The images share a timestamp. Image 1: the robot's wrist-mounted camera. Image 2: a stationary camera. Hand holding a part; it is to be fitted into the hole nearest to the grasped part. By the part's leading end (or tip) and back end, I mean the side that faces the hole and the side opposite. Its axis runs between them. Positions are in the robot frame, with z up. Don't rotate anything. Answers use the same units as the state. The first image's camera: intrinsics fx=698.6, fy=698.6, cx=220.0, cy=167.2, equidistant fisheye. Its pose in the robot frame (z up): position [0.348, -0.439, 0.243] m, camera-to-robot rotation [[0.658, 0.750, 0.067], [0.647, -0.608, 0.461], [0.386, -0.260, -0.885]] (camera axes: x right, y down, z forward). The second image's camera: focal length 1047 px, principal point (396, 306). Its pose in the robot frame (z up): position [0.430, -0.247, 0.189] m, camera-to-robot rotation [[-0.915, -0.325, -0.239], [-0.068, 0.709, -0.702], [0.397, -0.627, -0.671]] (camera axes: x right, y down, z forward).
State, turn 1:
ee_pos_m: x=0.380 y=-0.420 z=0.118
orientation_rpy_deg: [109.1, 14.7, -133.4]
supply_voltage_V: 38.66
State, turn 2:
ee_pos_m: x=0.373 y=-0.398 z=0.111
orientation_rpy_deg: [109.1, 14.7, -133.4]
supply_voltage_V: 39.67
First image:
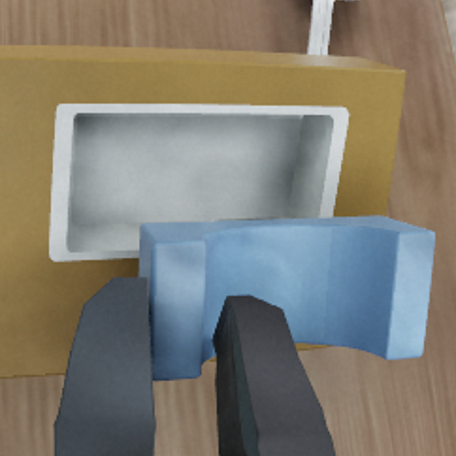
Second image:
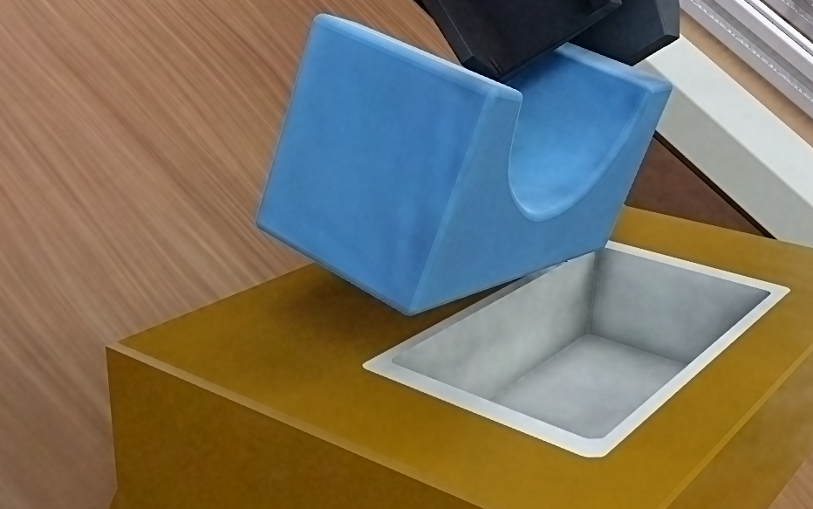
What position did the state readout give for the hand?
x=0.373 y=-0.398 z=0.111
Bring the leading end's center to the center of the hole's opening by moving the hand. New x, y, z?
x=0.346 y=-0.392 z=0.110
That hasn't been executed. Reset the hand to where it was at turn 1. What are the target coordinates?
x=0.380 y=-0.420 z=0.118
